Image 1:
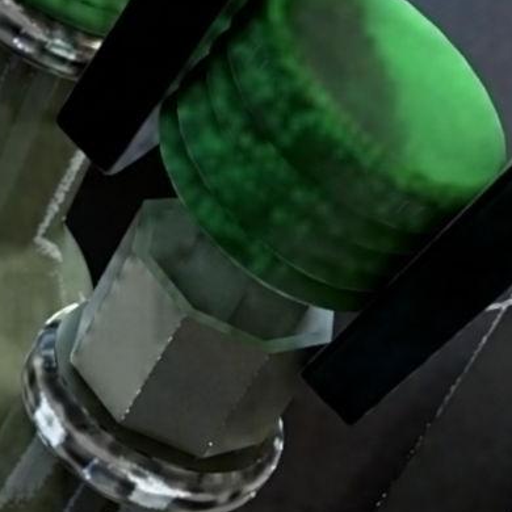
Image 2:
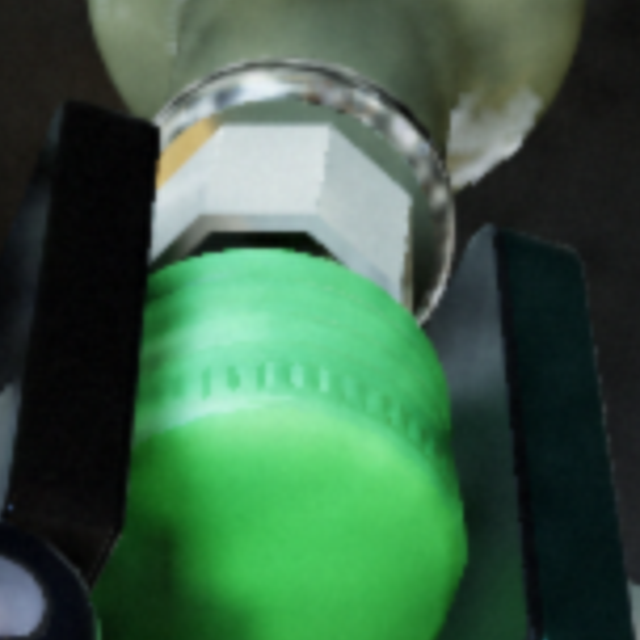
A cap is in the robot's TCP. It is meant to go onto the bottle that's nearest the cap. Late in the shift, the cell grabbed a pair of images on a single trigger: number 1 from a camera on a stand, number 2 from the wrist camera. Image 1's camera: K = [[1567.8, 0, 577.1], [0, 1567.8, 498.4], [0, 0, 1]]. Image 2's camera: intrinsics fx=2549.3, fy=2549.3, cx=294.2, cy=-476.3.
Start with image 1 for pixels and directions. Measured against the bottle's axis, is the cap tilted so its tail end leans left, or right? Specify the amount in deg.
right, 9°
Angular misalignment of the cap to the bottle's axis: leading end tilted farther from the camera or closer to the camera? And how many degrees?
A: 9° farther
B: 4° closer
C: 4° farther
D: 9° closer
C
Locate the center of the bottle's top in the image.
[237, 271]
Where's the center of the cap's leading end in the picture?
[279, 202]
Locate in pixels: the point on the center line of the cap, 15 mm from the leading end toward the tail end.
[381, 90]
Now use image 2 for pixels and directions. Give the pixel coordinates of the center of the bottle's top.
[263, 341]
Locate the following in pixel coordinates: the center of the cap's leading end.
[250, 404]
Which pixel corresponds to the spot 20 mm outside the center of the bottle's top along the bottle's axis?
[231, 508]
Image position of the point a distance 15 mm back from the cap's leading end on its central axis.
[259, 559]
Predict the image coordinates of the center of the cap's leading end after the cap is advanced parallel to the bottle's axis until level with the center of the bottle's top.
[263, 339]
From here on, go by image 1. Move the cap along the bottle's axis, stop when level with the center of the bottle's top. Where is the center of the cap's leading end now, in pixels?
[237, 270]
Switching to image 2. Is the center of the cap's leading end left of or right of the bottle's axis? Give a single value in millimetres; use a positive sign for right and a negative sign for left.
-0.1
